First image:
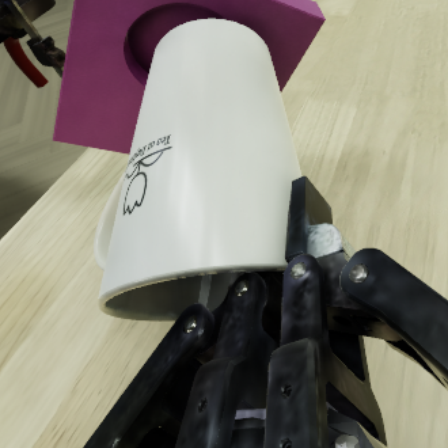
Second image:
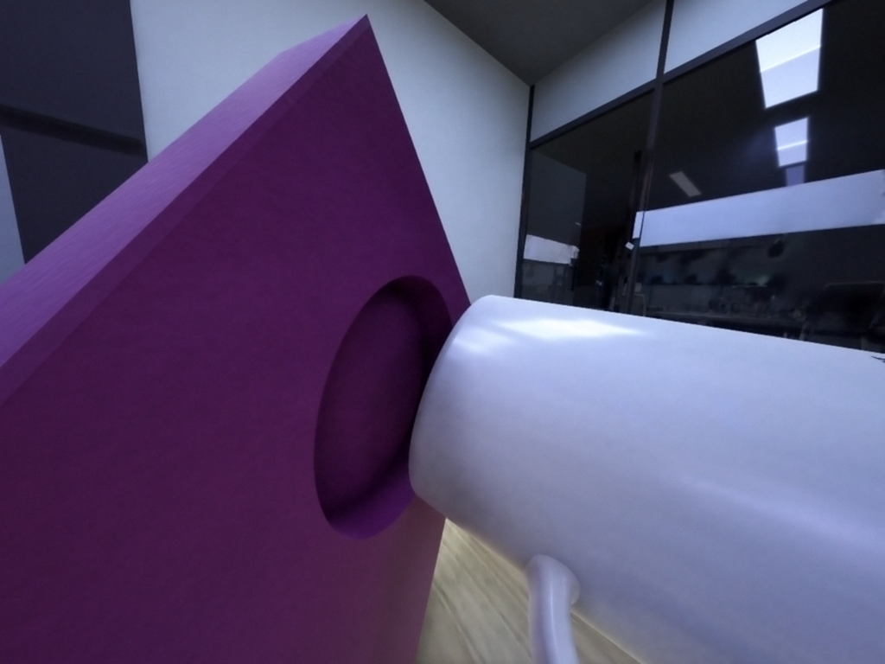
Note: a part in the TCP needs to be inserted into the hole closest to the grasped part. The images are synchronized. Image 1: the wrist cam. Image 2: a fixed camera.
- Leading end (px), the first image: (214, 61)
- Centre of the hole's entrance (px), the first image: (185, 56)
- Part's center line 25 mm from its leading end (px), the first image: (214, 93)
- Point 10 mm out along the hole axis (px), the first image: (184, 65)
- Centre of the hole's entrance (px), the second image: (413, 396)
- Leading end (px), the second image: (461, 388)
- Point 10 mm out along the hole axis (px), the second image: (443, 402)
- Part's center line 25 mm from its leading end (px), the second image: (532, 417)
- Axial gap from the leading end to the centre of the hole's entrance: 9.5 mm
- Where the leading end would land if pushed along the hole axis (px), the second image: (436, 384)
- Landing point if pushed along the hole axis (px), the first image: (213, 52)

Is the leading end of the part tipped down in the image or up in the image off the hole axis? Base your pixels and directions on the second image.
Up

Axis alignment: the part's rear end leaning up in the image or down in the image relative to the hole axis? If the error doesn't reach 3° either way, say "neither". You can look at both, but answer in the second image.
Down

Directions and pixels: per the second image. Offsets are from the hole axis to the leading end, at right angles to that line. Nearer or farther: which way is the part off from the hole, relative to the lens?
Farther

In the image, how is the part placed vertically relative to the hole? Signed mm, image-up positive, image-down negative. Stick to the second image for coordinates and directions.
+5.3 mm

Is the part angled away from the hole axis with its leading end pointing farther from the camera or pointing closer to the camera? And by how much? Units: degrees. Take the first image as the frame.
11.2° closer

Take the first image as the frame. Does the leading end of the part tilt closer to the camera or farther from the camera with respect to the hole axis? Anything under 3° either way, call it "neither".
Closer
